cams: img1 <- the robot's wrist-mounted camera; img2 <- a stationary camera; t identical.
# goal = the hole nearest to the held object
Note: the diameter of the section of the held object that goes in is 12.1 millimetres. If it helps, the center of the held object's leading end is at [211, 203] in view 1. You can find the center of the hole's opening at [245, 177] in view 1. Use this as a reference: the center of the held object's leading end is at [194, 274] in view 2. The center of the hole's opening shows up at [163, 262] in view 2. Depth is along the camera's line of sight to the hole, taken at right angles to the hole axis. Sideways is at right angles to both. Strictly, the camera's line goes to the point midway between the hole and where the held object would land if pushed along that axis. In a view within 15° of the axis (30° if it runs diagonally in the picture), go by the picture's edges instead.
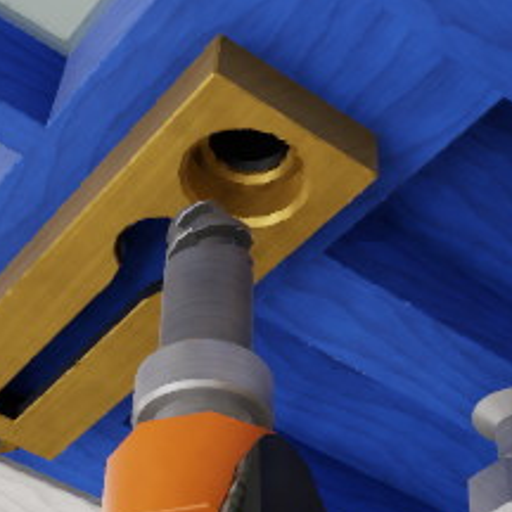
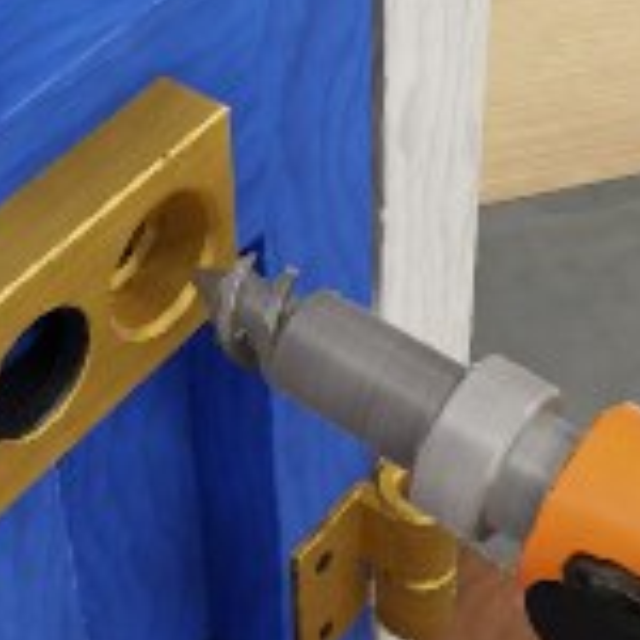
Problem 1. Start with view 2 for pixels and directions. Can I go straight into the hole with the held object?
Not yet. Swing the held object's rear end 3.8 degrees toward the viewer, pivoting on its leading end. Move the held object 4 mm away from the viewer. Then guide it straight in.
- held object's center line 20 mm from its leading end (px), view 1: [207, 309]
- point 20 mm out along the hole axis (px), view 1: [234, 276]
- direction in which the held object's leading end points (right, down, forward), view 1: [-0.02, -0.68, 0.74]
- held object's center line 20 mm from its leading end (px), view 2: [352, 369]
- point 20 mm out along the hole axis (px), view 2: [309, 346]
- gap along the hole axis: 6 mm
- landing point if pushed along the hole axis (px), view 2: [149, 248]
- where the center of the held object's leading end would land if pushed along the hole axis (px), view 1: [216, 173]

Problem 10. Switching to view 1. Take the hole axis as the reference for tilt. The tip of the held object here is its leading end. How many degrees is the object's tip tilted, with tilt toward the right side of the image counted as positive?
-3.9°

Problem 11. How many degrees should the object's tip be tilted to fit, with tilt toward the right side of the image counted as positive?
3.9°
